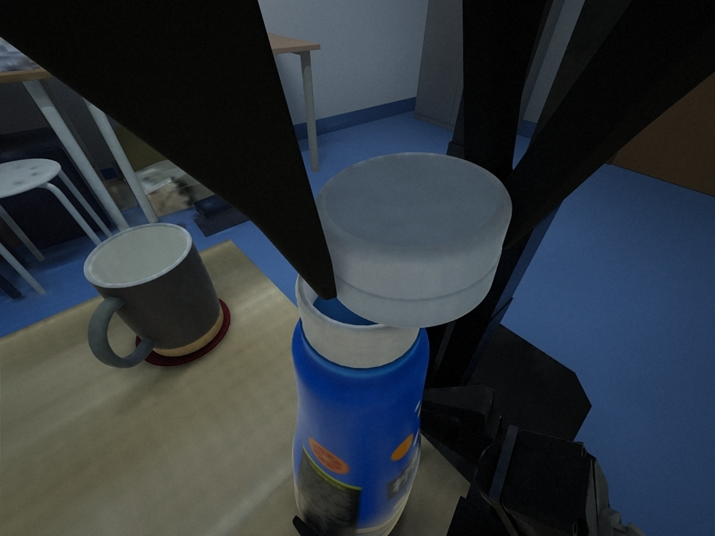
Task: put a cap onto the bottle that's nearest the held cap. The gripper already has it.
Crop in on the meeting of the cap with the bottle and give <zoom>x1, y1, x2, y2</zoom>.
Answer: <zoom>200, 110, 560, 470</zoom>
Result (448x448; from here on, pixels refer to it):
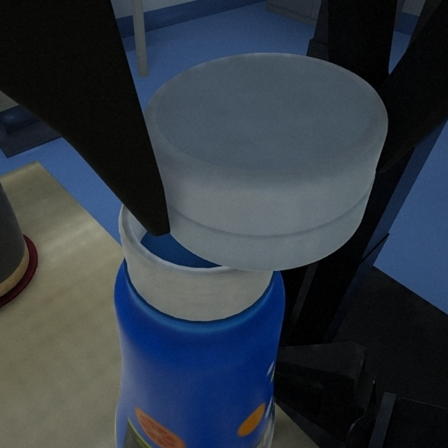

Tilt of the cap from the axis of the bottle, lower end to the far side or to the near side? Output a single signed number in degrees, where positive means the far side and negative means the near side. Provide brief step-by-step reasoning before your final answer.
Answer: Lower end at (257, 188)
20 mm back along its center line: (258, 102)
If it were straight, that would be at (271, 100)
The difference has a component of 2.4 px to the near side
At about 2.93 px/mm, that's 2.4 / 2.93 = 0.8 mm
Its tail end leans asin(0.8 / 20) = 2° that way, so its lower end points to the far side
So: 2

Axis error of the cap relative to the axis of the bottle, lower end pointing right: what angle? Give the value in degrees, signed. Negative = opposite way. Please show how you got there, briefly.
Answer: Lower end at (257, 188)
20 mm back along its center line: (258, 102)
If it were straight, that would be at (271, 100)
The difference has a component of 12.2 px left
At about 6.0 px/mm, that's 12.2 / 6.0 = 2.0 mm
Its tail end leans asin(2.0 / 20) = 6° that way, so its lower end points right
So: 6

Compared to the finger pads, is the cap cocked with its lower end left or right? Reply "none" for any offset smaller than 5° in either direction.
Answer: none

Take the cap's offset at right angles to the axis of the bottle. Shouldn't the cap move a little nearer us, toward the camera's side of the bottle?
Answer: Yes

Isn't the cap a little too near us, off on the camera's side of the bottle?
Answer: No
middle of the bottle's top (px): (201, 209)
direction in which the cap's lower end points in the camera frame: [0.10, 0.71, 0.70]
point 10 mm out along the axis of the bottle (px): (202, 173)
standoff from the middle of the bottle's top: 5.3 mm
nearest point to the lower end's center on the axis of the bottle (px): (202, 191)
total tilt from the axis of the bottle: 6°
